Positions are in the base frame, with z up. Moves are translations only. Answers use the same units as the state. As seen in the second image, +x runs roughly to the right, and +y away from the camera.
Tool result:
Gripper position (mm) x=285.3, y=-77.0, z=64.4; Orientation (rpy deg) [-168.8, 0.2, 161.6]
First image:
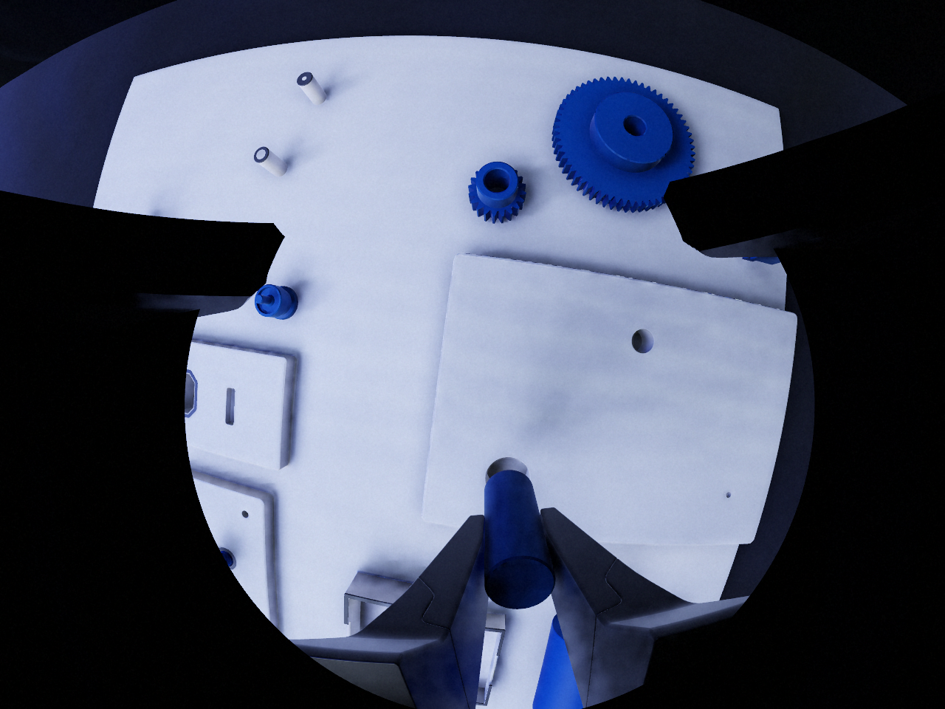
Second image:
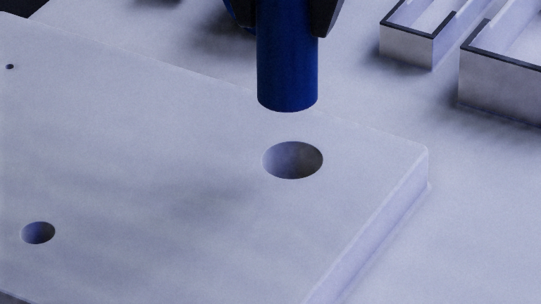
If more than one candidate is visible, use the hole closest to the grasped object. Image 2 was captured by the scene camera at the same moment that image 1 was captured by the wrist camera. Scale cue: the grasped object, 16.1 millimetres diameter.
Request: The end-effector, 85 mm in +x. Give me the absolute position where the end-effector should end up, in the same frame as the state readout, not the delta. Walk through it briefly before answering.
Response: Now at x=285.3, y=-77.0, z=64.4
Move by x=85.0, y=0.0, z=0.0
x: 285.3 + 85.0 = 370.3
y: -77.0 + 0.0 = -77.0
z: 64.4 + 0.0 = 64.4
Answer: x=370.3, y=-77.0, z=64.4

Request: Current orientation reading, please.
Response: [-168.8, 0.2, 161.6]
